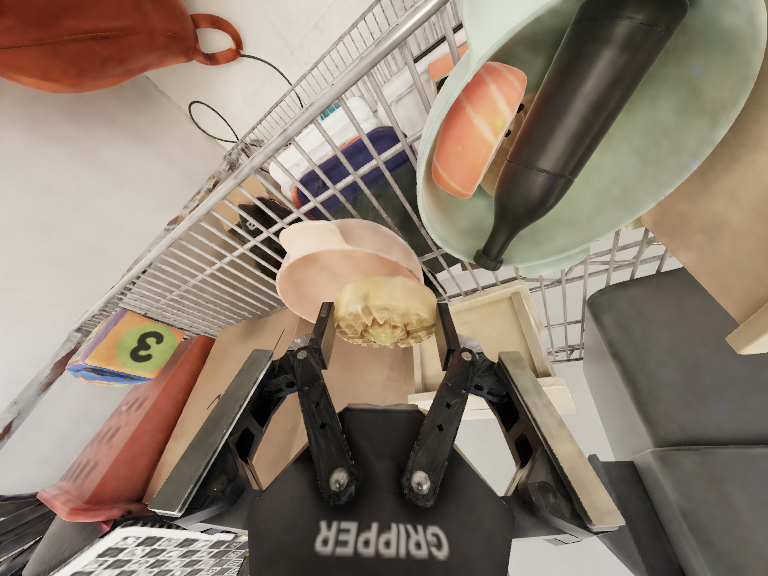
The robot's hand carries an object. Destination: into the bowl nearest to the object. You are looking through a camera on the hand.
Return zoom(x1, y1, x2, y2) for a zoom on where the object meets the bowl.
zoom(190, 90, 610, 510)
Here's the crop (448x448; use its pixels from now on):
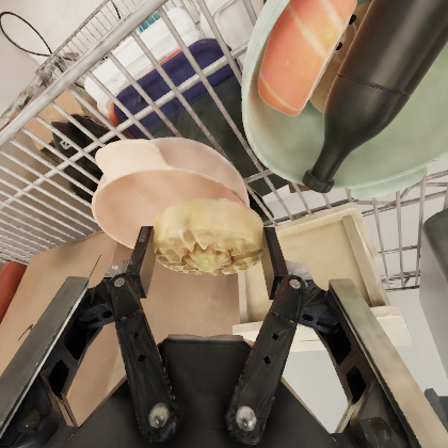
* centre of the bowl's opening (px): (173, 224)
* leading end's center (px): (208, 227)
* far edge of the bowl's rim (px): (173, 257)
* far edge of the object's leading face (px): (203, 249)
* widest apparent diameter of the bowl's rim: 154 px
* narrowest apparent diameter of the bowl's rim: 85 px
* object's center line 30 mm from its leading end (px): (207, 268)
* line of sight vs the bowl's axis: 57 degrees
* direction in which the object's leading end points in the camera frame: [0.03, -0.83, 0.56]
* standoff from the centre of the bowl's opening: 11.5 mm
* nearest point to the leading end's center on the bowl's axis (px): (171, 237)
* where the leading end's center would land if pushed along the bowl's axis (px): (208, 213)
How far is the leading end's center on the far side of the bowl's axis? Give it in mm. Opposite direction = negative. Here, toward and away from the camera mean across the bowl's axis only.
-17.6
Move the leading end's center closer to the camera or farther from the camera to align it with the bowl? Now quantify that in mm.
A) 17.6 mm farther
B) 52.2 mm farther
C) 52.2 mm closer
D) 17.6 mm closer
A
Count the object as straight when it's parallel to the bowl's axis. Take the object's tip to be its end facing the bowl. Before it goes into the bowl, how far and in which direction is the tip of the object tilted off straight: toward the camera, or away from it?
2° toward the camera
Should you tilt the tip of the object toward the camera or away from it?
away
